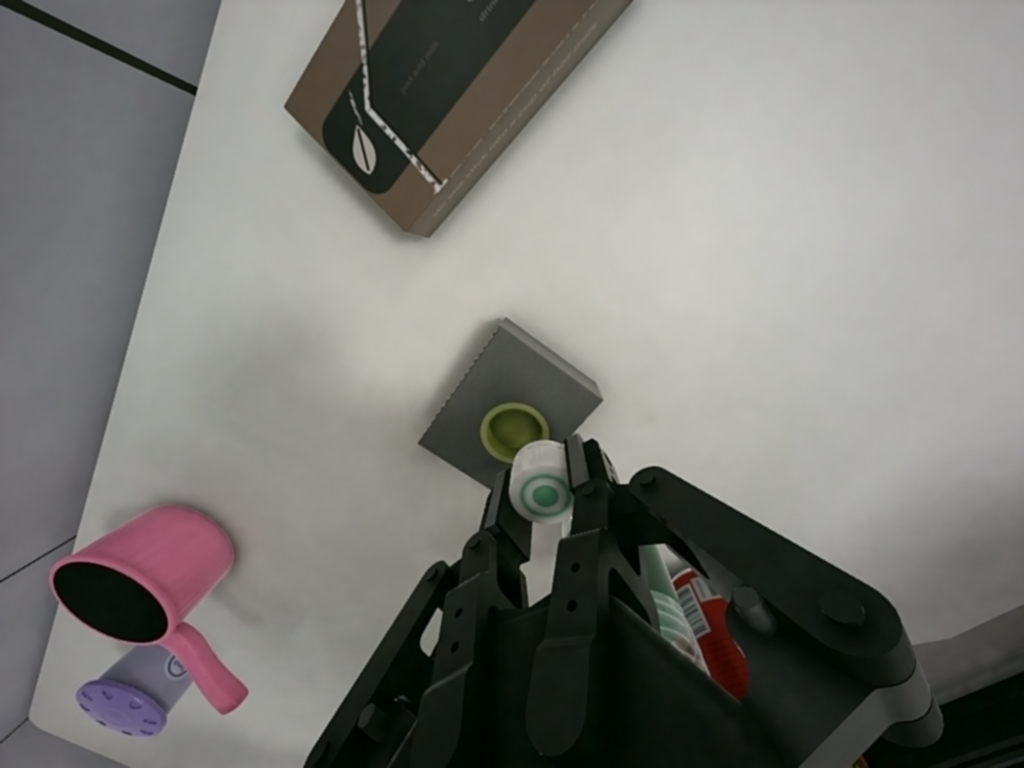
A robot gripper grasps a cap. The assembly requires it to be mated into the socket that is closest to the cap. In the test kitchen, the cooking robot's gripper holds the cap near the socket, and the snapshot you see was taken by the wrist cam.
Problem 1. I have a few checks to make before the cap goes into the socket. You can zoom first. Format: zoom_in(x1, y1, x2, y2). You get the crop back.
zoom_in(430, 330, 660, 560)
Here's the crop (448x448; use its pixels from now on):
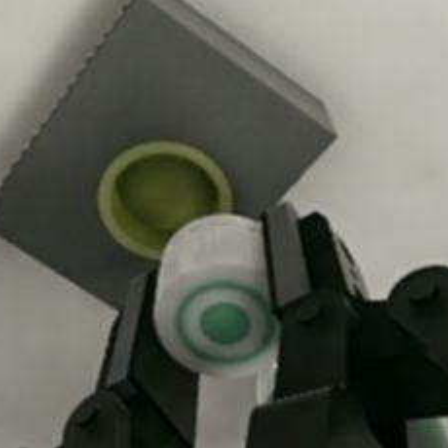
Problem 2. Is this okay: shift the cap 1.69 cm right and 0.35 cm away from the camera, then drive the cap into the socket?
Not yet. That move goes the wrong way. Move the cap 1.69 cm left and 0.35 cm away from the camera. Then guide it straight in.
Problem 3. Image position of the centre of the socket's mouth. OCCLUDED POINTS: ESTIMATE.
(164, 203)
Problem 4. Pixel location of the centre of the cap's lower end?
(224, 269)
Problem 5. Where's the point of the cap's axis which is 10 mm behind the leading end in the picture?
(224, 295)
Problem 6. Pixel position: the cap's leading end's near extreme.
(229, 214)
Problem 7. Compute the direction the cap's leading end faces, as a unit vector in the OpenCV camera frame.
[0.09, -0.34, 0.94]
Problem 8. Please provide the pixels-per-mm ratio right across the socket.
3.4
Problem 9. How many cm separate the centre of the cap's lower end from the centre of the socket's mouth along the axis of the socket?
3.54 cm
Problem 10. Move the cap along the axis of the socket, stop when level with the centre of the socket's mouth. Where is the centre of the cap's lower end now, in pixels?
(223, 197)
